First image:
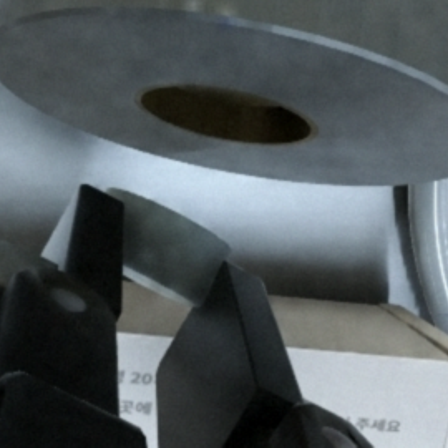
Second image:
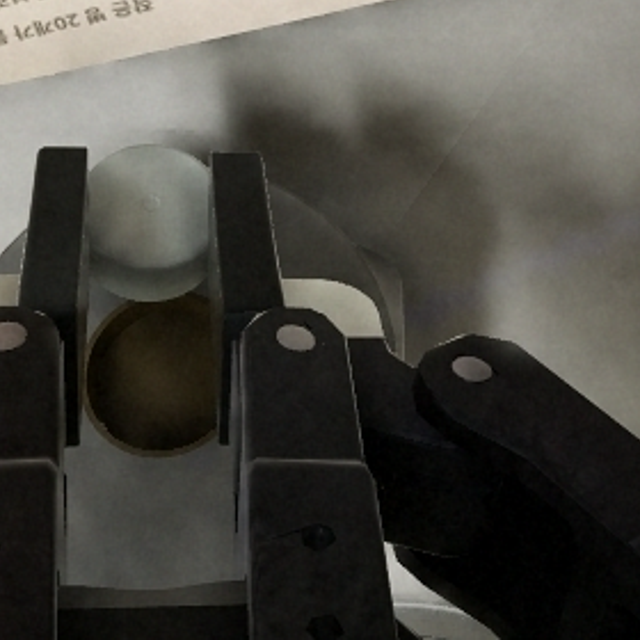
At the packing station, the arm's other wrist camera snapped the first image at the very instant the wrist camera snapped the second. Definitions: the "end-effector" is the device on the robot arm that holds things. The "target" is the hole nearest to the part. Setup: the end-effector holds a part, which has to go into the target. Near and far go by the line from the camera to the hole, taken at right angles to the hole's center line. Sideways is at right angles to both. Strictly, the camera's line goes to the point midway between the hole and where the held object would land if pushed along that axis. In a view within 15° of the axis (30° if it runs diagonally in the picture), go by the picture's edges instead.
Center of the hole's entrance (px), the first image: (224, 117)
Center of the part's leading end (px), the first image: (168, 220)
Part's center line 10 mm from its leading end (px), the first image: (140, 278)
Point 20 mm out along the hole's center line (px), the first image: (198, 255)
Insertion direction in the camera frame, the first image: [0.22, -0.92, 0.32]
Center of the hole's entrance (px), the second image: (163, 370)
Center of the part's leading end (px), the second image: (149, 236)
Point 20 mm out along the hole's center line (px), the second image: (133, 325)
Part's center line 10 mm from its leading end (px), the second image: (150, 203)
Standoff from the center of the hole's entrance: 14 mm
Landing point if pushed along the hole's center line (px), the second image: (168, 271)
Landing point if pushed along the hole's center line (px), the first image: (185, 136)
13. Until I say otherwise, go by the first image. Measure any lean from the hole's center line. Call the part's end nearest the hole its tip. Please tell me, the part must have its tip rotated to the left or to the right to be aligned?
To the left.
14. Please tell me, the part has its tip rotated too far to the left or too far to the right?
Too far to the right.
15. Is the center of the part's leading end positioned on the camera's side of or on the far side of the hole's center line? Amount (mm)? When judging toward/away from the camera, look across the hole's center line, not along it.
16 mm to the far side
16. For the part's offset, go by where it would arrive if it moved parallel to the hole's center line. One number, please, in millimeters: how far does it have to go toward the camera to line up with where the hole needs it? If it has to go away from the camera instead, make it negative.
+16 mm
